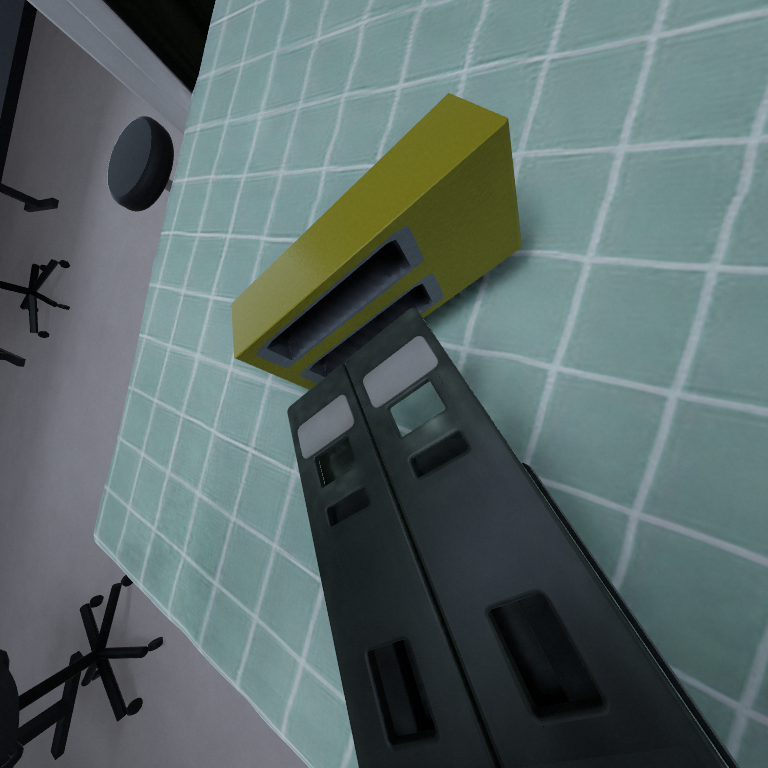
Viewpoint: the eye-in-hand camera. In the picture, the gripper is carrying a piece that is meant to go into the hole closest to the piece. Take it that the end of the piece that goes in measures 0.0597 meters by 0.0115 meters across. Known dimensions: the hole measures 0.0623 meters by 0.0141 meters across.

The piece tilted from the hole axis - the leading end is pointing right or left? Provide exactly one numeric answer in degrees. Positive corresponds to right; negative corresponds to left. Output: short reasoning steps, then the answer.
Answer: Leading end at [351, 366]
50 mm back along its center line: [409, 510]
If it were straight, that would be at [405, 512]
The difference has a component of 4.6 px right
At about 3.92 px/mm, that's 4.6 / 3.92 = 1.2 mm
Its rear end leans asin(1.2 / 50) = 1° that way, so its leading end points left
Final answer: -1
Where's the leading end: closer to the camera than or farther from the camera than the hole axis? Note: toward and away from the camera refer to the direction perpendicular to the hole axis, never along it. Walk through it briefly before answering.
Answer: Leading end at [351, 366], hole at [336, 308]
Gap along the axis ≈ 22.9 mm
Pushed straight in, it lands at [336, 324]
Its miss has a component of 15.0 px farther from the camera
Scale that way ≈ 2.02 px/mm
Offset = 15.0 / 2.02 = 7.4 mm
Final answer: Farther
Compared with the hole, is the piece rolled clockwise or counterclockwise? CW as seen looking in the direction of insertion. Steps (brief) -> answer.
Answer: Across its leading end, its midline runs from [296, 411] to [419, 312]
Matched to the hole, that would run from [293, 410] to [421, 315]
So it's rolled about 3° counterclockwise
Final answer: Counterclockwise
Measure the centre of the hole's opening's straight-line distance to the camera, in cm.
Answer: 10.6 cm
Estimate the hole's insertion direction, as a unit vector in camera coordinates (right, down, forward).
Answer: [-0.34, -0.78, 0.53]
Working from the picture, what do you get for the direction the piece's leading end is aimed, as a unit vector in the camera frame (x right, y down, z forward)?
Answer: [-0.36, -0.77, 0.52]
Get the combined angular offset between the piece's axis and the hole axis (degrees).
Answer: 1°
